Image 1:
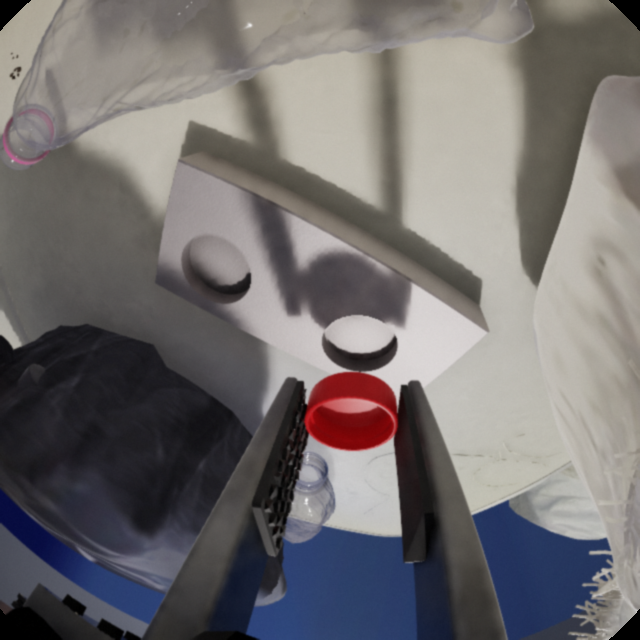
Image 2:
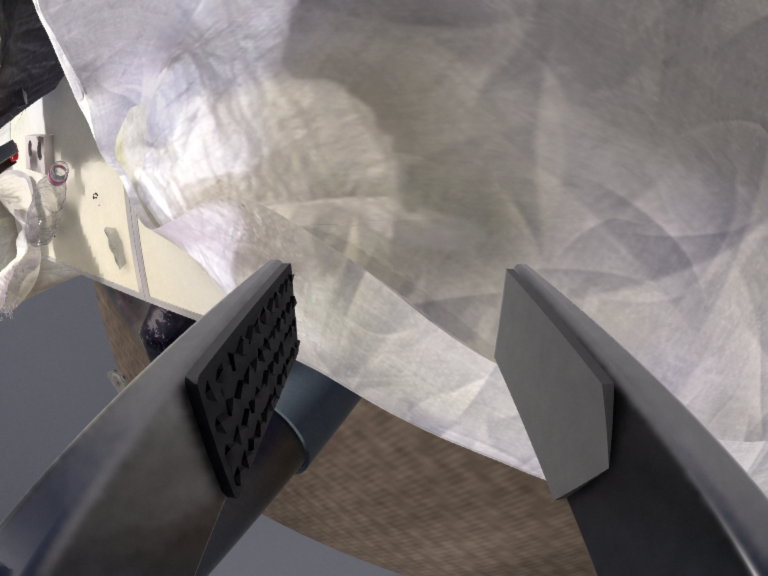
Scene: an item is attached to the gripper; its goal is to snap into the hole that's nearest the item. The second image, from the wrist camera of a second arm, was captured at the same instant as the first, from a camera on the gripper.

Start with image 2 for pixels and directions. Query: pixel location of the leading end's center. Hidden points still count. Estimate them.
(16, 151)
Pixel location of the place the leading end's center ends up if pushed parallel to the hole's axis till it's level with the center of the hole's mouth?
(30, 148)
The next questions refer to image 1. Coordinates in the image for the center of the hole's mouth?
(359, 345)
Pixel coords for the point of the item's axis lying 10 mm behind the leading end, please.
(351, 424)
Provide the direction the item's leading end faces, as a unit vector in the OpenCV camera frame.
[0.13, -0.55, 0.83]
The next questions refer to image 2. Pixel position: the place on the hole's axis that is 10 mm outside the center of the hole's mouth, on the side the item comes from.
(25, 150)
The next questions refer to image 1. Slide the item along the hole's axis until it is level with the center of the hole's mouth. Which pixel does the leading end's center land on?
(359, 349)
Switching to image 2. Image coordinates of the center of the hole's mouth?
(30, 149)
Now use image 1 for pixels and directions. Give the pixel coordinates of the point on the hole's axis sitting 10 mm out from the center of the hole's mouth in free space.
(357, 363)
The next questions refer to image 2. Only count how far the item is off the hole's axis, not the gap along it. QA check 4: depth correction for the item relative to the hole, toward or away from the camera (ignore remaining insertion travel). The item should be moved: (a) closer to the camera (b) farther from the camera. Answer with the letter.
a
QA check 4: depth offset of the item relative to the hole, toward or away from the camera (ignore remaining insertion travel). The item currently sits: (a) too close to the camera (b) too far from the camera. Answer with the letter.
b
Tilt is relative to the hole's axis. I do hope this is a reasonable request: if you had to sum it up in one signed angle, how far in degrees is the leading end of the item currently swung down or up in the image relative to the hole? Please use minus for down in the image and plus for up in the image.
+6°
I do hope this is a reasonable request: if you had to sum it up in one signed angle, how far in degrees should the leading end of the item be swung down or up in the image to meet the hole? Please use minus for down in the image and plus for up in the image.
-6°
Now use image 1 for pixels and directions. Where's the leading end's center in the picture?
(352, 401)
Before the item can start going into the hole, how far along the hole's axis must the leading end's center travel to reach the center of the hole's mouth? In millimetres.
26.4 mm
